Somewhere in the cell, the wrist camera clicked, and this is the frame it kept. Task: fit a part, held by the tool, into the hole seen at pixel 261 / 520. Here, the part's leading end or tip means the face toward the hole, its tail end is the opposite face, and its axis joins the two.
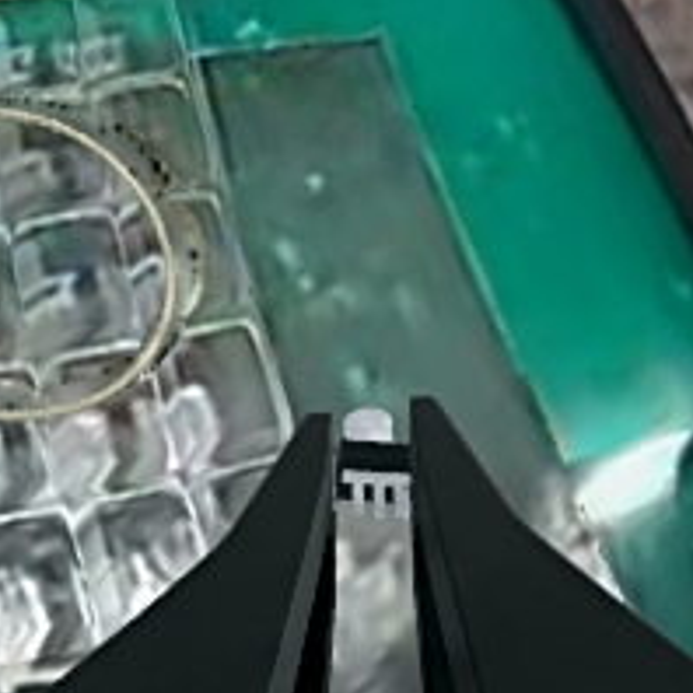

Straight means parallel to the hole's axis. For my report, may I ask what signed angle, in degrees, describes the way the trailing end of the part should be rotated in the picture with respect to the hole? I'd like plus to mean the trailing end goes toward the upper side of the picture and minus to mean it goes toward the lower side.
-16.0°
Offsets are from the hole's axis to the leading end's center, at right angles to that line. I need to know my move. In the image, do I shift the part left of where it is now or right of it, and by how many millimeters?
Left of it, 9 mm
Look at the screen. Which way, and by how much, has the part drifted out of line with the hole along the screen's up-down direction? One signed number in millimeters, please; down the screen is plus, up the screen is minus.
-3 mm
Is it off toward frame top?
Yes
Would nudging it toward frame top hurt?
Yes
